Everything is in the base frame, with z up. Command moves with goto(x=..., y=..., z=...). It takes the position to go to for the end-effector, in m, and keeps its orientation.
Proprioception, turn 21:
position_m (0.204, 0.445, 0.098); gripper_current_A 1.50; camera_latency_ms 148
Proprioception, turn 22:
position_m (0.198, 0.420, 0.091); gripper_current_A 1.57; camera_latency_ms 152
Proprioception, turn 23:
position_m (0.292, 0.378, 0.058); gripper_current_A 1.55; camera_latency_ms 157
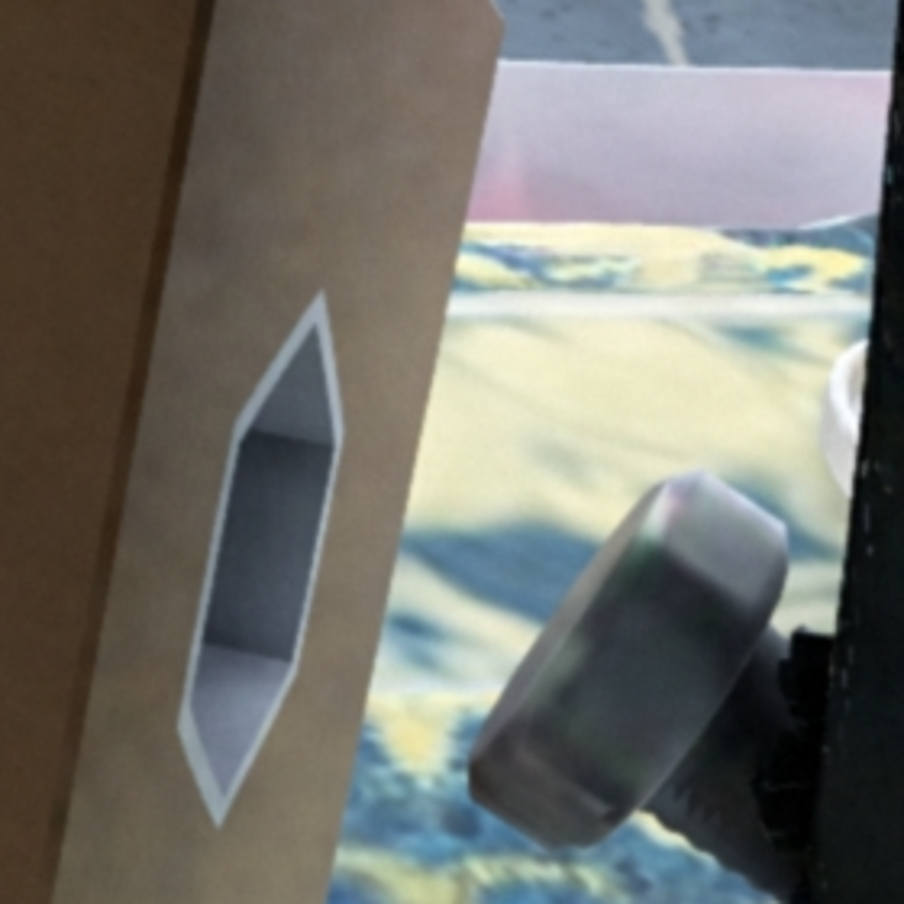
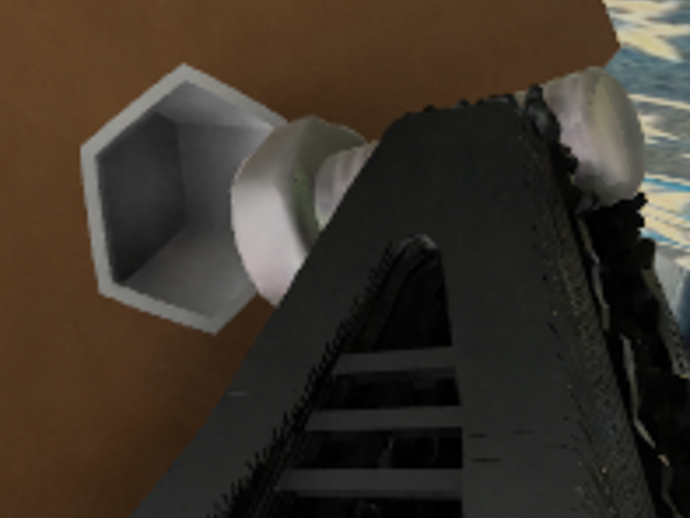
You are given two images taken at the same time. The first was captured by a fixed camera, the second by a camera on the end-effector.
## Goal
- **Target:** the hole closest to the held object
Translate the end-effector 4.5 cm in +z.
goto(x=0.292, y=0.378, z=0.103)
